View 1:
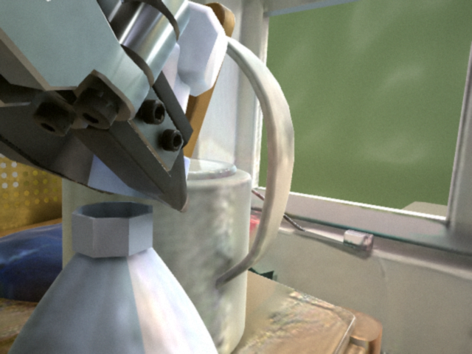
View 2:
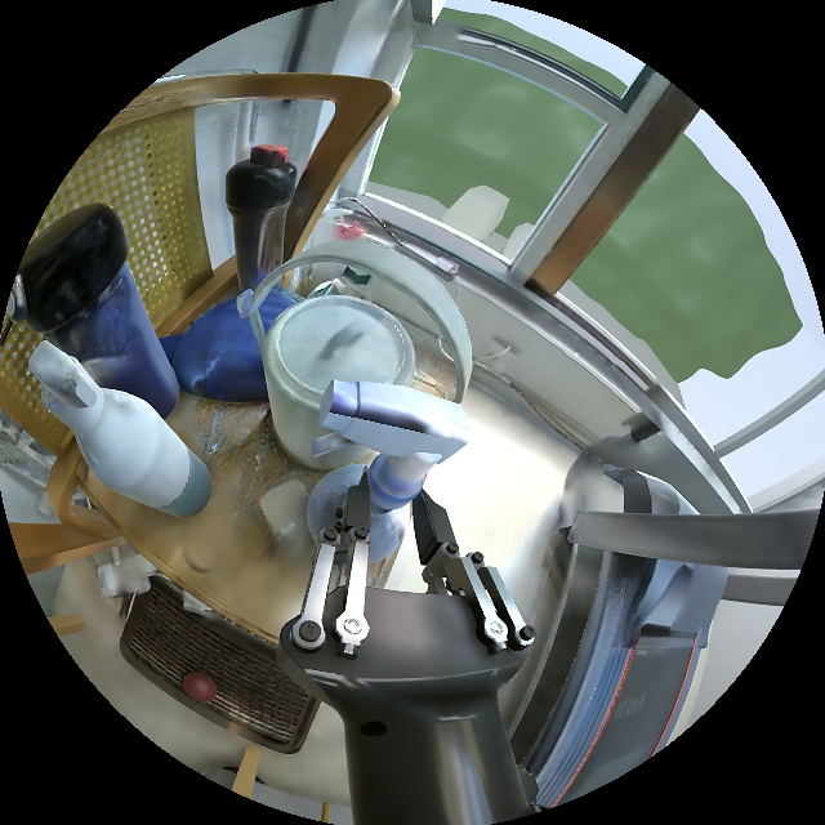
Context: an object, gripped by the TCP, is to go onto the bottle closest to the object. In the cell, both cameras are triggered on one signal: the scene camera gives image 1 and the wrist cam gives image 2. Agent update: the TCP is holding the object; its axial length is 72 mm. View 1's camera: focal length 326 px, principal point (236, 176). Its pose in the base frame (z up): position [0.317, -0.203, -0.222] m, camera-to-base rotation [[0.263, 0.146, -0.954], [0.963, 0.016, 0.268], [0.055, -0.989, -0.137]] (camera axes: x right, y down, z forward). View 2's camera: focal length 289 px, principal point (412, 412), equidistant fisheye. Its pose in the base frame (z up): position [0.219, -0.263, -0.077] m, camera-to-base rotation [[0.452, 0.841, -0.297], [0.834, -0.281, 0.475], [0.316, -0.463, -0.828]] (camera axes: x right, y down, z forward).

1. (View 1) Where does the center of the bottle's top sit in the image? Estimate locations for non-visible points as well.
(114, 209)
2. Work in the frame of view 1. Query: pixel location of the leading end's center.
(136, 193)
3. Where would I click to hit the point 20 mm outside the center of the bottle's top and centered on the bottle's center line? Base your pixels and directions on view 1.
(115, 151)
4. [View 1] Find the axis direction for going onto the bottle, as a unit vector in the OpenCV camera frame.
[-0.05, 0.99, 0.14]
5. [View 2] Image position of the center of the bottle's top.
(378, 494)
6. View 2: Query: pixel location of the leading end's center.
(388, 485)
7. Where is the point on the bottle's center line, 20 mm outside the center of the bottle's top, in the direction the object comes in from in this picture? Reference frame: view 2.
(386, 487)
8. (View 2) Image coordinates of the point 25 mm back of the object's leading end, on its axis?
(404, 466)
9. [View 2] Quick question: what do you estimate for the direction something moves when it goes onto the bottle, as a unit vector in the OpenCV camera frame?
[-0.32, 0.46, 0.83]
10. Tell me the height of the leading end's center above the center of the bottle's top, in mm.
5.3
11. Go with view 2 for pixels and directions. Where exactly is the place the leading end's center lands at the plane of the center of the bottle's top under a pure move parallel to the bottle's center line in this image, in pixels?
(386, 487)
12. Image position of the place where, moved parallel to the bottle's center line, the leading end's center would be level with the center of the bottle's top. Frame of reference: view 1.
(136, 207)
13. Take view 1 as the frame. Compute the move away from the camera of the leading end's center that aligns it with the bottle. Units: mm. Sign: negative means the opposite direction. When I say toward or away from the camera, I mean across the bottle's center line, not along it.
-1.9
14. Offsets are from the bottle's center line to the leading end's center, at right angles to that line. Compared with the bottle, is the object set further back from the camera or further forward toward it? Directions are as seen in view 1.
Further back
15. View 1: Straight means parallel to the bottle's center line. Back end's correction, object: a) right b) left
b
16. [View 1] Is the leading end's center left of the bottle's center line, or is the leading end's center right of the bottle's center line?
Right
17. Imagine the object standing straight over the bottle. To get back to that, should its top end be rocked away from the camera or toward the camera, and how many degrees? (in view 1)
Toward the camera, 6 degrees.
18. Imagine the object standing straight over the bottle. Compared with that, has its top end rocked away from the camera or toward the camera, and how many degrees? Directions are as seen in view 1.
Away from the camera, 6 degrees.
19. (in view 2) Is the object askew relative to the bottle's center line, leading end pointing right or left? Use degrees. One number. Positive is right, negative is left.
-6
